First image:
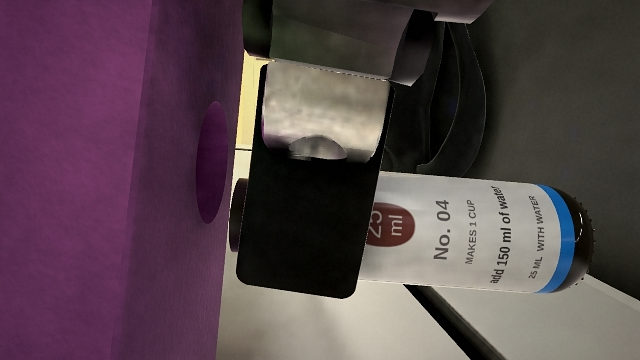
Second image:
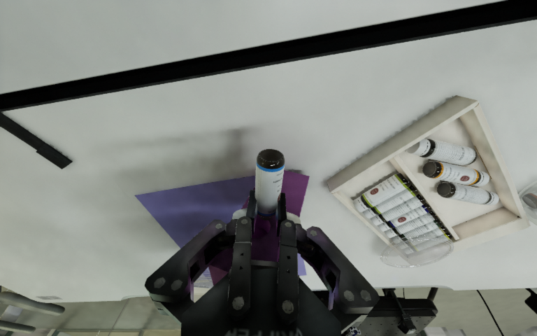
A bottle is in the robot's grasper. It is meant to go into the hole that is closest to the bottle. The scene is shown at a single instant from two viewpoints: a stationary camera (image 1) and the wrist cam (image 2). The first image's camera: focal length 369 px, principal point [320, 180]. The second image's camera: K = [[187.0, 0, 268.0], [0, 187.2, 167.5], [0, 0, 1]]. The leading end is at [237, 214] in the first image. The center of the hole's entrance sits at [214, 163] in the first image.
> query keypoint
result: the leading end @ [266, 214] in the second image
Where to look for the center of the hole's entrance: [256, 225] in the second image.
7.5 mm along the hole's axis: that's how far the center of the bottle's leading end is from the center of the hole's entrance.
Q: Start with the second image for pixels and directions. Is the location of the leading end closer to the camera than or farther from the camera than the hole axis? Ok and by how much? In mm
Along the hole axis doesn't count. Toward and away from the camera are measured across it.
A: Farther, 9.0 mm
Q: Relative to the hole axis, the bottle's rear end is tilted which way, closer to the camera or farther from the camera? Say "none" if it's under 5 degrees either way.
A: none
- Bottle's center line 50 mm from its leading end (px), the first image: [464, 232]
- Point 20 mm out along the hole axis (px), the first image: [299, 169]
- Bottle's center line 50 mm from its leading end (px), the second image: [269, 176]
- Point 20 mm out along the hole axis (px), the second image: [256, 212]
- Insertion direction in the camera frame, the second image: [-0.05, 0.81, 0.59]
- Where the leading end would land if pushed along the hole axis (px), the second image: [265, 218]
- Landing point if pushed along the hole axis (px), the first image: [202, 212]
